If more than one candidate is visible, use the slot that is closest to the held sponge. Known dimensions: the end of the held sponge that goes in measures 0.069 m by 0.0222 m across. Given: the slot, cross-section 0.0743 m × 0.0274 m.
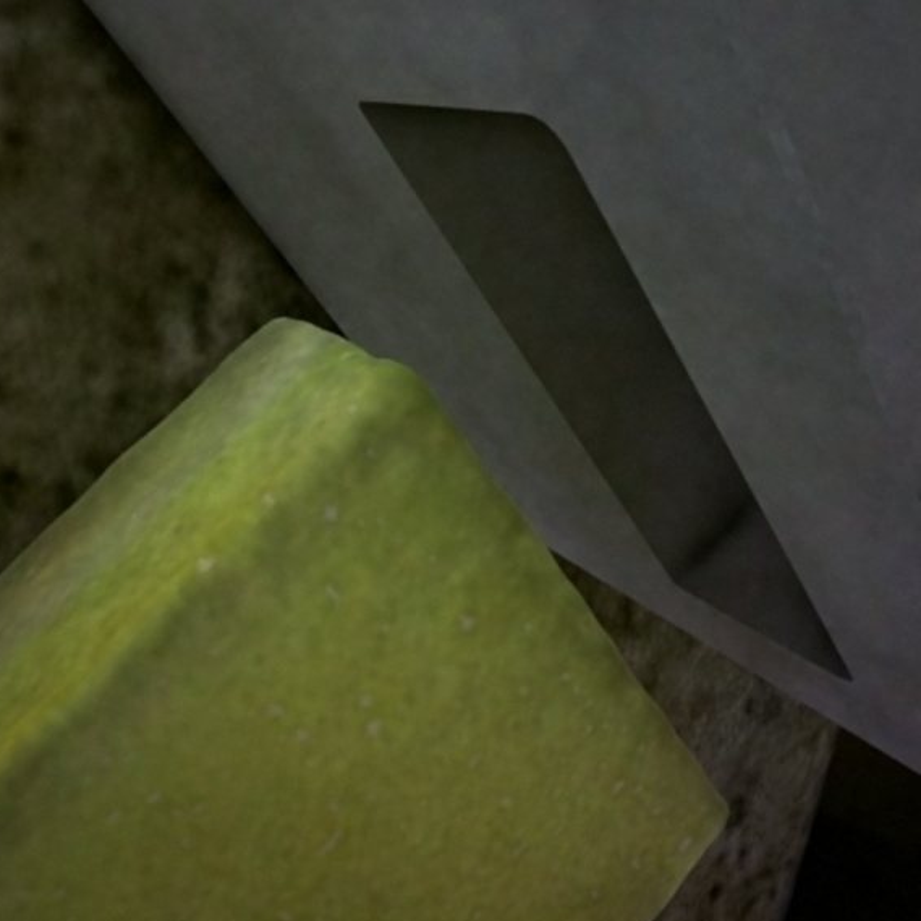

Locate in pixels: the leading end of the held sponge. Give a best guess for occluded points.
[537, 578]
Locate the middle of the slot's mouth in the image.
[631, 422]
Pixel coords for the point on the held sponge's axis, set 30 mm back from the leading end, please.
[314, 825]
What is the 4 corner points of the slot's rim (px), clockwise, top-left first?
[353, 98], [548, 115], [863, 691], [674, 585]
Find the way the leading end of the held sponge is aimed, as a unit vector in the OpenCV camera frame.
[0.69, -0.70, 0.20]
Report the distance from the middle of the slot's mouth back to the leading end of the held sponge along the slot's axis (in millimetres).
17 mm
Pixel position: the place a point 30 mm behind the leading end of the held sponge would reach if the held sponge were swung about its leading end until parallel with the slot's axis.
[314, 825]
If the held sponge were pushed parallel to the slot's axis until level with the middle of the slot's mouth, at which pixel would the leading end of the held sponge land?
[652, 452]
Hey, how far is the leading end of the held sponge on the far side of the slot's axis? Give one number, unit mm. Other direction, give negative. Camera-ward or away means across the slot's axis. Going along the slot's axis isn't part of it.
3
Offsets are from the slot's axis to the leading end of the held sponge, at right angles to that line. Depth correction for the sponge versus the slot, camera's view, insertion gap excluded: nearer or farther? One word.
nearer
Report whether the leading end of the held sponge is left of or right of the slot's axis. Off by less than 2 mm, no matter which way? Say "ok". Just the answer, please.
right
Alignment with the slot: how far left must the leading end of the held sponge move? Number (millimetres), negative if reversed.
3
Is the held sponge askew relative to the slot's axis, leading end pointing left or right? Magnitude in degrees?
0 degrees
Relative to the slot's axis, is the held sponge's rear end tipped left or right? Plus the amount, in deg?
0 degrees
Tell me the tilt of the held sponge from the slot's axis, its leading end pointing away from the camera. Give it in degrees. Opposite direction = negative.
1
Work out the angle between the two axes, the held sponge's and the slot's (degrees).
1 degree
